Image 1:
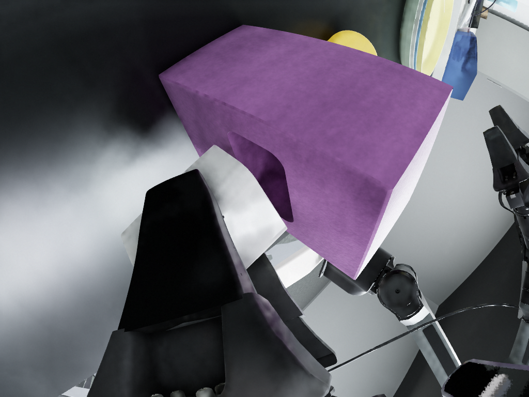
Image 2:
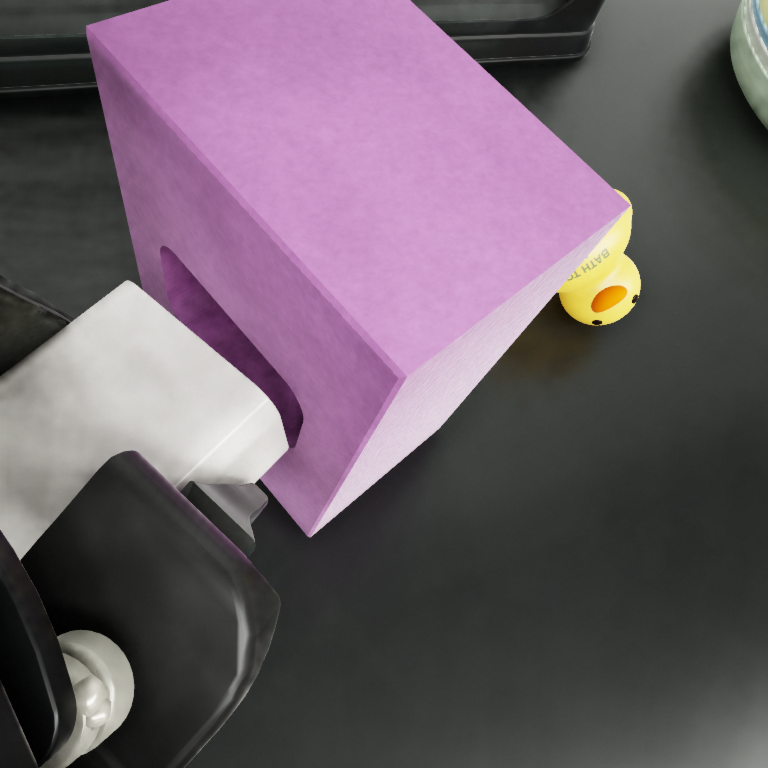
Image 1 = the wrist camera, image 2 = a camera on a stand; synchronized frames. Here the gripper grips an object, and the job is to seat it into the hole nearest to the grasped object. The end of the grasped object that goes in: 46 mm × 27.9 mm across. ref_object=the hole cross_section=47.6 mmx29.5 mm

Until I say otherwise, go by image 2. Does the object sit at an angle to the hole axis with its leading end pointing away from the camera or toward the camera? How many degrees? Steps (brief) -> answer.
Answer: If it were straight, the object would be seen about 76° from end-on
It's seen about 78° from end-on
Its back end leans 78 - 76 = 2° away from the camera, so its leading end points toward the camera
Answer: 2° toward
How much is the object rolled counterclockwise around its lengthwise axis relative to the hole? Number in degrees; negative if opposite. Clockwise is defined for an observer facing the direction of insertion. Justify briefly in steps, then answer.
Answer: Across its leading end, its midline runs from [139, 307] to [285, 432]
Matched to the hole, that would run from [135, 298] to [286, 438]
So it's rolled about 9° counterclockwise
Answer: 9
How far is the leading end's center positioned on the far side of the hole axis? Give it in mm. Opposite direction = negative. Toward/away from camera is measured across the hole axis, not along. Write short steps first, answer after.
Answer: Image 2: leading end at [209, 367], hole at [229, 352]
Image 1: leading end at [252, 189], hole at [262, 181]
Let g be the gap along the axis, d the offset away from image 2's camera, and s the offset downward in image 2
s ≈ 0.4 mm
In image 2 it looks 5.3 mm out along the axis: 0.96 g + 0.28 d = 5.3
In image 1 it looks -0.6 mm across the axis (down is positive): -0.98 d + 0.19 s = -0.6
Solving: g = 5.3 mm, d = 0.7 mm
Answer: 0.7
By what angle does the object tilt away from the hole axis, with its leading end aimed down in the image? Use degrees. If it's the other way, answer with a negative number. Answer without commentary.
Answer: -8
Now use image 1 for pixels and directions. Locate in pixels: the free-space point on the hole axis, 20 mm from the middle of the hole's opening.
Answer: [228, 215]
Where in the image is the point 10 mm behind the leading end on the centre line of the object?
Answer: [235, 206]
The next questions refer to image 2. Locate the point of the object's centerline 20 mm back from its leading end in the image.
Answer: [133, 431]
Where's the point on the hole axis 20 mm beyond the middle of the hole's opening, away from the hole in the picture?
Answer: [147, 403]
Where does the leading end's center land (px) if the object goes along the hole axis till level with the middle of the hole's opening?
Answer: [229, 354]
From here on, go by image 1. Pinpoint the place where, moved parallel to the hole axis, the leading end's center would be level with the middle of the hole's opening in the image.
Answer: [261, 180]
